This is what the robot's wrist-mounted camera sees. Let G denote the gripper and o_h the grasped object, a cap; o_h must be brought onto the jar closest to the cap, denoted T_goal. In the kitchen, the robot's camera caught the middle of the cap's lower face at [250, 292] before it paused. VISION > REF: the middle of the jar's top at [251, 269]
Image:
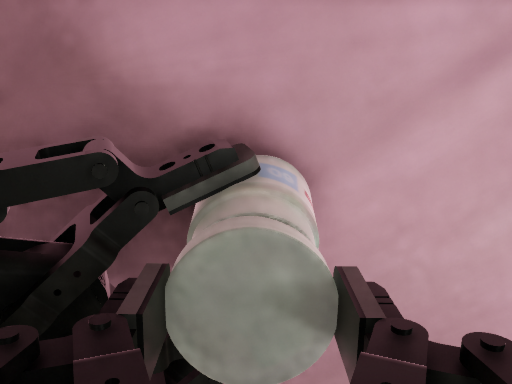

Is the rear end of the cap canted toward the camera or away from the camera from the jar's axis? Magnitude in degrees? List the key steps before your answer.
If it were straight, the cap would be seen about 39° from end-on
It's seen about 26° from end-on
Its rear end leans 39 - 26 = 13° toward the camera, so its leading end points away from the camera
Final answer: Toward, 13 degrees
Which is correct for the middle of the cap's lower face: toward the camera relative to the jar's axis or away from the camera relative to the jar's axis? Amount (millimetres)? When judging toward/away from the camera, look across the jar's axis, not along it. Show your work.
Leading end at [250, 292], jar at [251, 269]
Gap along the axis ≈ 8.3 mm
Pushed straight on, it lands at [251, 277]
Its miss has a component of 8.3 px away from the camera
Scale that way ≈ 2.32 px/mm
Offset = 8.3 / 2.32 = 3.6 mm
Final answer: Away, 3.6 mm
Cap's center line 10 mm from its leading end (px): [250, 307]
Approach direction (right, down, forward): [0.01, -0.46, 0.89]
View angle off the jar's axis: 37 degrees
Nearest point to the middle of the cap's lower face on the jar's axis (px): [251, 284]
